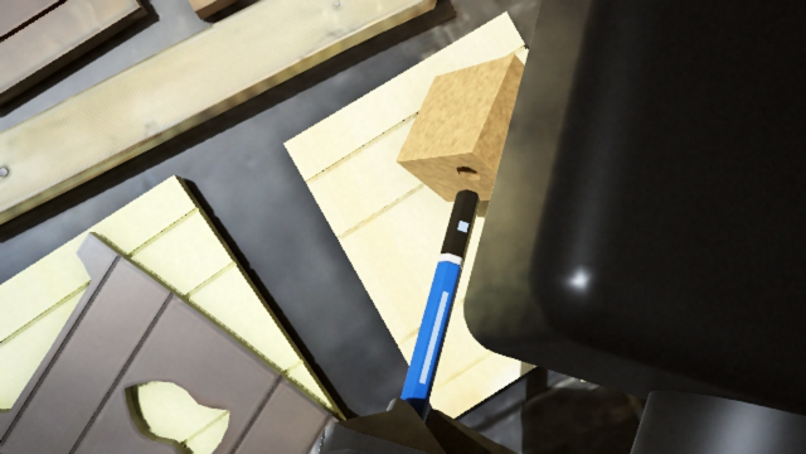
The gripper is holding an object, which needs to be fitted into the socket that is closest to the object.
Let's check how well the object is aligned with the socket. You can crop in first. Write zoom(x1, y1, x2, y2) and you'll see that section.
zoom(380, 100, 540, 260)
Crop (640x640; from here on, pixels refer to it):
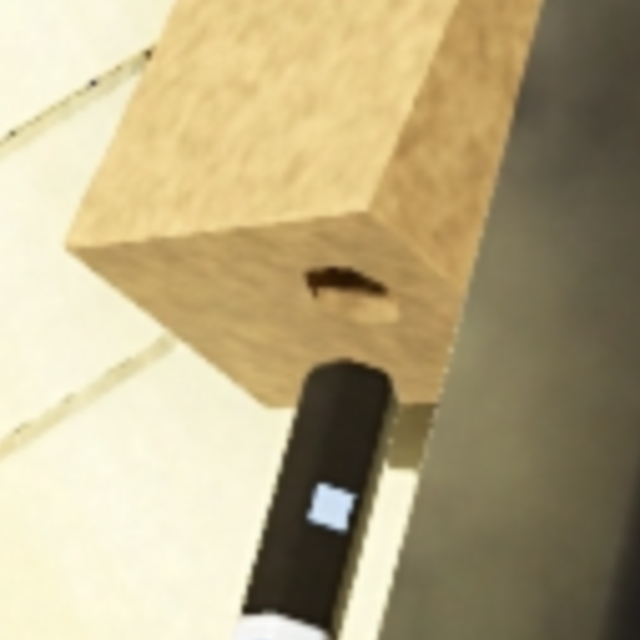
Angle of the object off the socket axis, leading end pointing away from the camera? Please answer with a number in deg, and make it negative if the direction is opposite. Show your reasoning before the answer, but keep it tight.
If it were straight, the object would be seen about 68° from end-on
It's seen about 64° from end-on
Its back end leans 68 - 64 = 4° toward the camera, so its leading end points away from the camera
=> +4
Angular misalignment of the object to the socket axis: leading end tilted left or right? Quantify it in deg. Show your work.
Leading end at (357, 371)
20 mm back along its center line: (297, 598)
If it were straight, that would be at (263, 592)
The difference has a component of 32.9 px right
At about 13.02 px/mm, that's 32.9 / 13.02 = 2.5 mm
Its back end leans asin(2.5 / 20) = 7° that way, so its leading end points left
=> Left, 7°
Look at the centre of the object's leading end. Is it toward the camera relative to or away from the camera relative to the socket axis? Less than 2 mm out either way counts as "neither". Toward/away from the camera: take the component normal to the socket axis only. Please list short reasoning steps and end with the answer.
Leading end at (357, 371), socket at (352, 294)
Gap along the axis ≈ 8.9 mm
Pushed straight in, it lands at (397, 277)
Its miss has a component of 33.1 px toward the camera
Scale that way ≈ 5.08 px/mm
Offset = 33.1 / 5.08 = 6.5 mm
=> Toward
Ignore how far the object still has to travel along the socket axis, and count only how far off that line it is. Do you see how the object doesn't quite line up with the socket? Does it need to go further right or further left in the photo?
It needs to go further left.
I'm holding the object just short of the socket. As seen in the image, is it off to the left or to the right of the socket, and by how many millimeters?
To the right, 2.8 mm
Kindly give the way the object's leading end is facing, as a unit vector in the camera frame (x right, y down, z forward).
[0.27, -0.89, 0.36]
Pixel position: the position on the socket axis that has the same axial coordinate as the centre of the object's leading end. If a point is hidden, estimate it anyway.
(313, 386)
